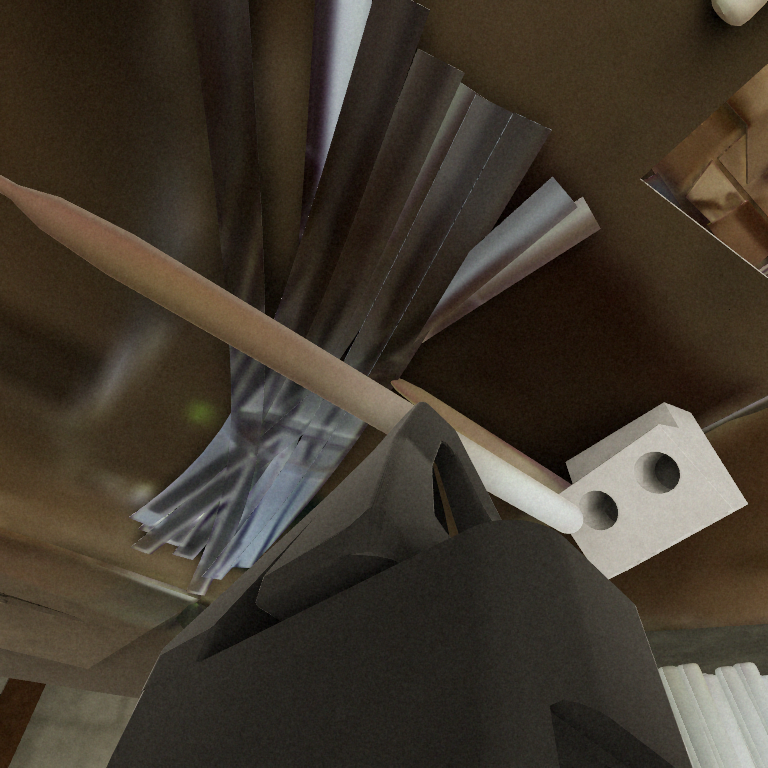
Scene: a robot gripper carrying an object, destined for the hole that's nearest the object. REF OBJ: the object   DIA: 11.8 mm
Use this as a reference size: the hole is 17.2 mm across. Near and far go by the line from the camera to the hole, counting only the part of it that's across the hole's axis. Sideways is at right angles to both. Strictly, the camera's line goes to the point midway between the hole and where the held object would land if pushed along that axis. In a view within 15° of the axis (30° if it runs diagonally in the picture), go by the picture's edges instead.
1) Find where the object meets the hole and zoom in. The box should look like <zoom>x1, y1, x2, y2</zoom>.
<zoom>500, 440, 680, 620</zoom>
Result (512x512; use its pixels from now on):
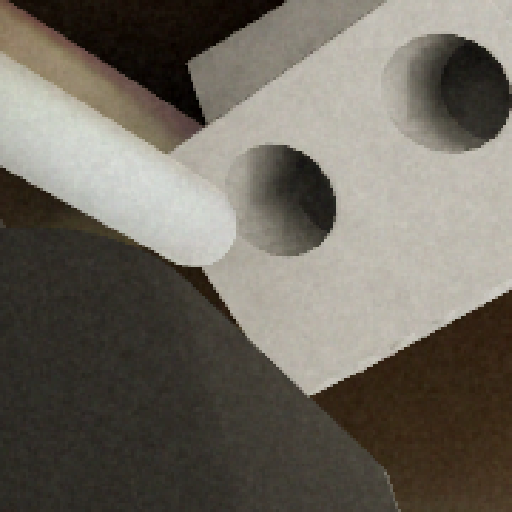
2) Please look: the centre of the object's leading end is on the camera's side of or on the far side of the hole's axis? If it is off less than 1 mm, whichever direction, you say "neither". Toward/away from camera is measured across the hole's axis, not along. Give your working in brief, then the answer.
Leading end at [199, 227], hole at [278, 199]
Gap along the axis ≈ 34.0 mm
Pushed straight in, it lands at [292, 208]
Its miss has a component of 11.0 px towards the camera
Scale that way ≈ 6.35 px/mm
Offset = 11.0 / 6.35 = 1.7 mm
Final answer: camera's side
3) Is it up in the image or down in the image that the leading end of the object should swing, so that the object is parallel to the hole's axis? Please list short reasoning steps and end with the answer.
Leading end at [199, 227]
30 mm back along its center line: [92, 163]
If it were straight, that would be at [96, 248]
The difference has a component of 84.3 px up in the image
At about 8.52 px/mm, that's 84.3 / 8.52 = 9.9 mm
Its tail end leans asin(9.9 / 30) = 19° that way, so its leading end points down in the image
Final answer: up
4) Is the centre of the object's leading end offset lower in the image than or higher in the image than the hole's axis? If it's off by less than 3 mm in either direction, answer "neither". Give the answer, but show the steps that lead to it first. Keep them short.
Leading end at [199, 227], hole at [278, 199]
Gap along the axis ≈ 34.0 mm
Pushed straight in, it lands at [292, 208]
Its miss has a component of 10.9 px down in the image
Scale that way ≈ 6.82 px/mm
Offset = 10.9 / 6.82 = 1.6 mm
Final answer: neither
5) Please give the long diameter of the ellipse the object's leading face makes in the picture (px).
82
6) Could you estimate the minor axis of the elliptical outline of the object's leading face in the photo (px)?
79
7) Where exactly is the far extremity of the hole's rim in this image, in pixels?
[225, 210]
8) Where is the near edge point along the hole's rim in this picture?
[333, 188]
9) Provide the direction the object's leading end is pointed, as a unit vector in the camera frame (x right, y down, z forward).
[0.68, 0.43, 0.59]
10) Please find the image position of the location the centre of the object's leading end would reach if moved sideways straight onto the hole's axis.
[184, 217]
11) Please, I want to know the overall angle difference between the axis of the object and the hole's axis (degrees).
20
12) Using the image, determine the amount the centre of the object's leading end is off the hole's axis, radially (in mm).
2.4
